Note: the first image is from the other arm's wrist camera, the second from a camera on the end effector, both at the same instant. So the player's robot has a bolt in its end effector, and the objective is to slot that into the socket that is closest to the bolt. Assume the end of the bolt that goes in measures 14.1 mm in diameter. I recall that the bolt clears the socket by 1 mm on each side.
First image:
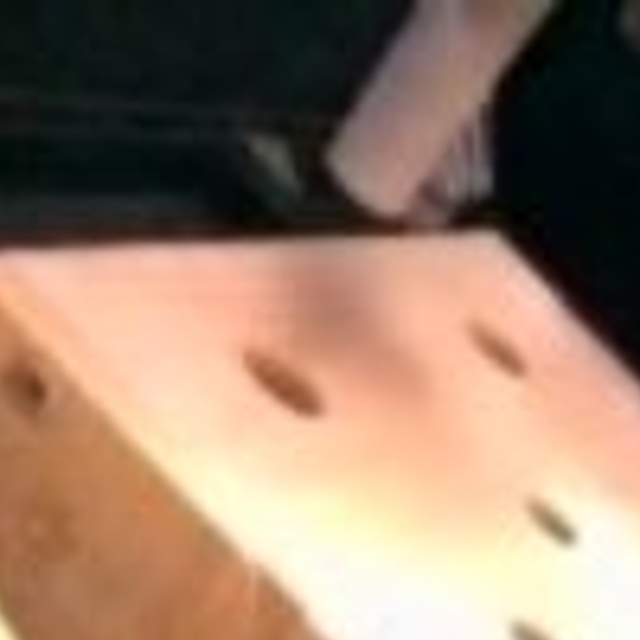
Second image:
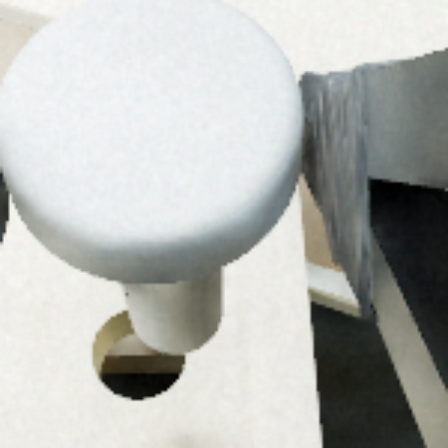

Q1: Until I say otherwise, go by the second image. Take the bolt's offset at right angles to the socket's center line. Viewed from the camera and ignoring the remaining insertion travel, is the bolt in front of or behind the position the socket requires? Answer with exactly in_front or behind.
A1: in_front
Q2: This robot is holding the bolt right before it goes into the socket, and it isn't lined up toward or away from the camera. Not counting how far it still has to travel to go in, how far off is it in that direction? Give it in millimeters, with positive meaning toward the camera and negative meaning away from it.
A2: +5.6 mm
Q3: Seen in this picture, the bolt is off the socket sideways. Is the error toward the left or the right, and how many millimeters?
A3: Toward the right, 7.2 mm
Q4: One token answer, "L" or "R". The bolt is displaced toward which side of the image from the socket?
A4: R
